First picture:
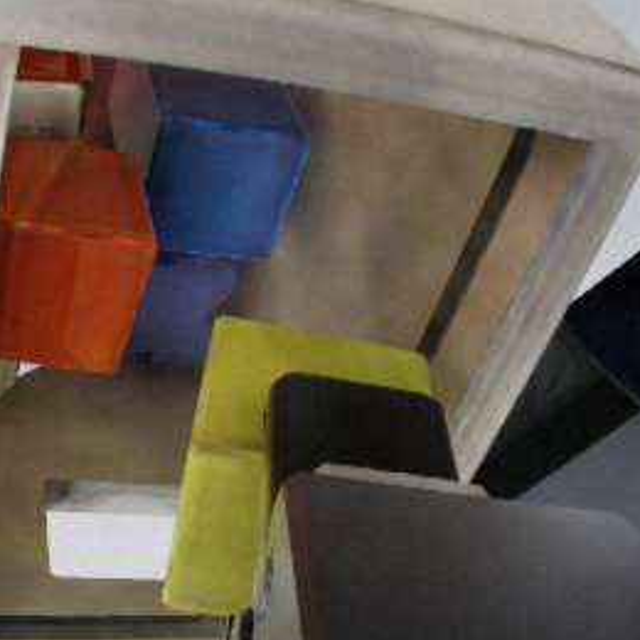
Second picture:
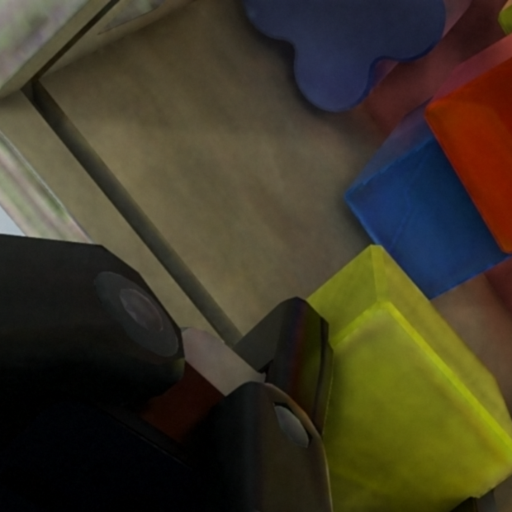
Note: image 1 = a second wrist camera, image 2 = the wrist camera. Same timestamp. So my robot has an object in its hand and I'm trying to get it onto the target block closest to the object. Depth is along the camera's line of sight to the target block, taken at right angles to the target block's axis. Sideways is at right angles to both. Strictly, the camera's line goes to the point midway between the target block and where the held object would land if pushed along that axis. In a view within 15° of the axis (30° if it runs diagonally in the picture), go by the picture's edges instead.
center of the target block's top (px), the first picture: (220, 195)
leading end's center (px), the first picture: (301, 414)
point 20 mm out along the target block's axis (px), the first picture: (239, 258)
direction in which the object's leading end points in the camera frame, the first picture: [0.00, -0.58, 0.81]
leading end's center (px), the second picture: (364, 372)
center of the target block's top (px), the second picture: (437, 219)
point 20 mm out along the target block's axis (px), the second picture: (416, 258)
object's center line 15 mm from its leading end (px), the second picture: (367, 412)
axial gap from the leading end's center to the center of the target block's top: 60 mm
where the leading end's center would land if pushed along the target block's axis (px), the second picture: (437, 229)
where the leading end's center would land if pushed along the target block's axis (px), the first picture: (227, 188)
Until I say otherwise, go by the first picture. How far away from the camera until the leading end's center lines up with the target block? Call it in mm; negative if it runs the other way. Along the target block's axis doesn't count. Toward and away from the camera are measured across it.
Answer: 1
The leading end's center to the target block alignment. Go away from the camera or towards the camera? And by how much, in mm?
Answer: 1 mm away
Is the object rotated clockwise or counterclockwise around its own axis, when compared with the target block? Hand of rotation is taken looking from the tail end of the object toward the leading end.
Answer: counterclockwise
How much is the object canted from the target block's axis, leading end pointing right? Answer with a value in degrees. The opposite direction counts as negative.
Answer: 14
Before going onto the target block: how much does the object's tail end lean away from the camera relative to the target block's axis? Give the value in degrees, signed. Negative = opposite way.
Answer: -11
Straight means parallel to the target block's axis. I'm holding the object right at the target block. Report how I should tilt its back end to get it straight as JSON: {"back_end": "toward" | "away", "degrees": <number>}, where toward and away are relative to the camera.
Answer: {"back_end": "away", "degrees": 11}
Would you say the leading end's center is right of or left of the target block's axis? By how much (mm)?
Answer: 2 mm right
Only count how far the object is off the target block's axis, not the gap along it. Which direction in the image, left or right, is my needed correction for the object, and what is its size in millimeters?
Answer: Left, 2 mm
